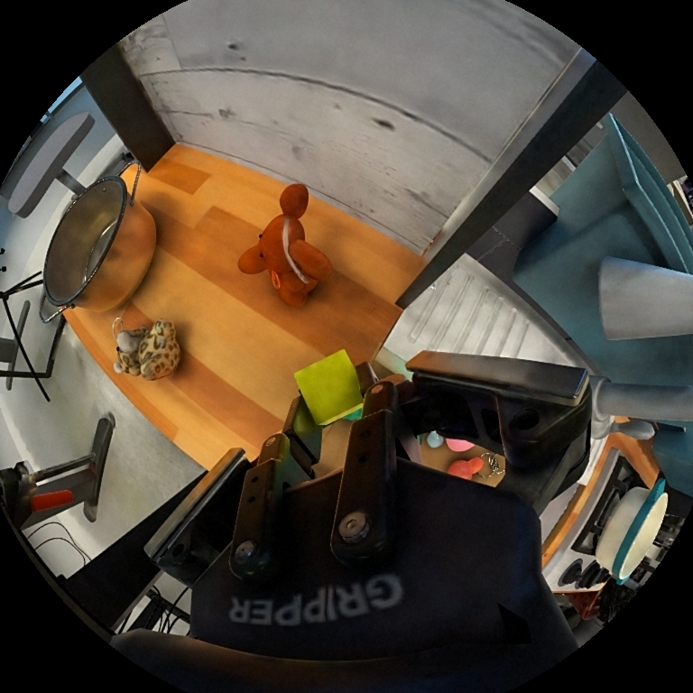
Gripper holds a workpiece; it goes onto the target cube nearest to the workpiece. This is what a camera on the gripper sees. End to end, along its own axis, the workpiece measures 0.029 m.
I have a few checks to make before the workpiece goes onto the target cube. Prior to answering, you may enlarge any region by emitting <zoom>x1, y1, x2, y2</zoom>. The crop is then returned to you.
<zoom>270, 310, 400, 440</zoom>
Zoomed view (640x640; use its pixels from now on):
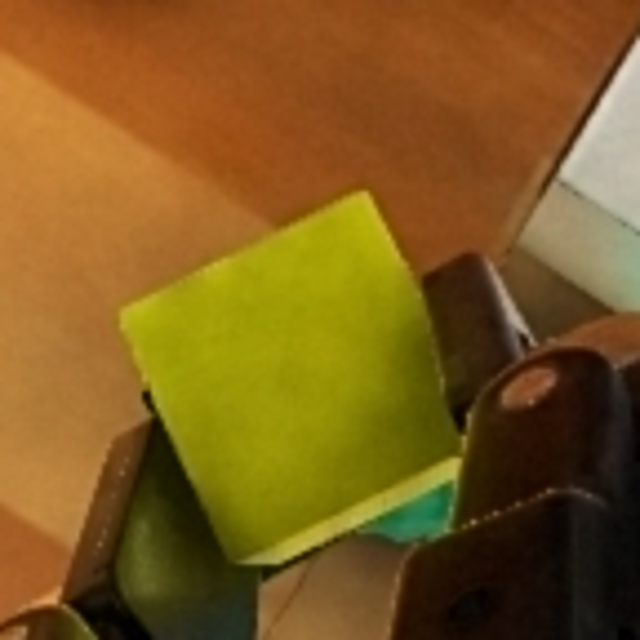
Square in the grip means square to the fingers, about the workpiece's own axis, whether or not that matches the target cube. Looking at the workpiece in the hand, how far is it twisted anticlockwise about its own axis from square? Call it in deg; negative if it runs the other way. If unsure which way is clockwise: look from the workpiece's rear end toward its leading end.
0
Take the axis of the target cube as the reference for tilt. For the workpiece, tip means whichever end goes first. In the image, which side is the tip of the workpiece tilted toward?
Right
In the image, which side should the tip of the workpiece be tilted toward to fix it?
Left
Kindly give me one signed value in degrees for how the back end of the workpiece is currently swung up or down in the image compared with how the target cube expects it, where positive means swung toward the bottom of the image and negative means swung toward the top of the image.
-12°
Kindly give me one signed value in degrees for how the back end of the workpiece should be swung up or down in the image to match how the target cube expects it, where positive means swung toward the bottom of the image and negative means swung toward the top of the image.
+12°
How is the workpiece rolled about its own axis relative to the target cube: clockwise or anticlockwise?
clockwise
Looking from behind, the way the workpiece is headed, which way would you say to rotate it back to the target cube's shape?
Counterclockwise.
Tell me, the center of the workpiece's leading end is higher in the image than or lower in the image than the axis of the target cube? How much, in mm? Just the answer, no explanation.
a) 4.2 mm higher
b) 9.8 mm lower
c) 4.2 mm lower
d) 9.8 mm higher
a
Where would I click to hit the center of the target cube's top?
(294, 437)
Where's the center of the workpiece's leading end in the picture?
(330, 408)
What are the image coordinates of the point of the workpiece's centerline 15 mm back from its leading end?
(315, 392)
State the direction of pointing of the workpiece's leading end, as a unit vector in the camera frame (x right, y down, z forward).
[0.08, 0.29, 0.95]
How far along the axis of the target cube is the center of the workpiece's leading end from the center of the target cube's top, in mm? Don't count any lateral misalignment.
Can't tell exactly from nearly end-on: probably 0 to 16 mm. A side view would help.
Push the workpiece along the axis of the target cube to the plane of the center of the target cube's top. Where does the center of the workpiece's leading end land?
(330, 404)
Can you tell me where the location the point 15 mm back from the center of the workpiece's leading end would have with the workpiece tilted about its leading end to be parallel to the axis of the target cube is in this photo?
(333, 420)
